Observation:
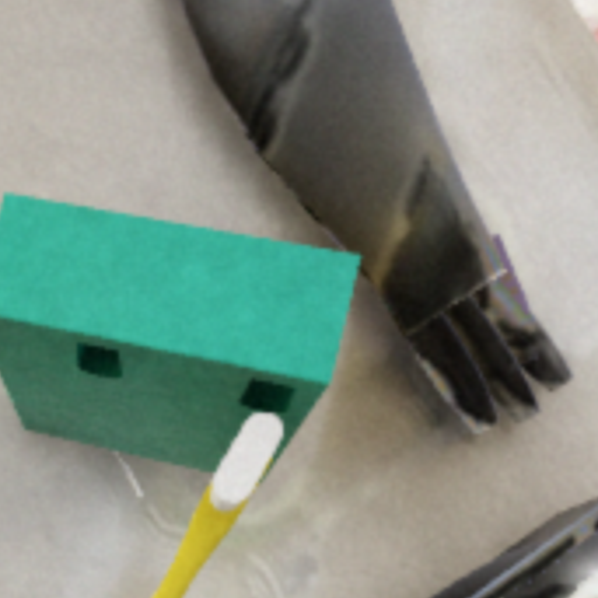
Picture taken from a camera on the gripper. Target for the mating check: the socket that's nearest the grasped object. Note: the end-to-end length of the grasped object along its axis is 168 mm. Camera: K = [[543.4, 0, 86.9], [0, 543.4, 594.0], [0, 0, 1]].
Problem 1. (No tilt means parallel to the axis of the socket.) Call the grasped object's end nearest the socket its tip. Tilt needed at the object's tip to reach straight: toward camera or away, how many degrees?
Toward, 9°

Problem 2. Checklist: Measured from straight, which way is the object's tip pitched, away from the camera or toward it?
The tip is pitched 9° away from the camera.

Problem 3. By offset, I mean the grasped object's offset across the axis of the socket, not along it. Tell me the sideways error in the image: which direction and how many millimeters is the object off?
Right, 1.9 mm

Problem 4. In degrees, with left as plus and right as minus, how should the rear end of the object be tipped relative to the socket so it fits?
-14°
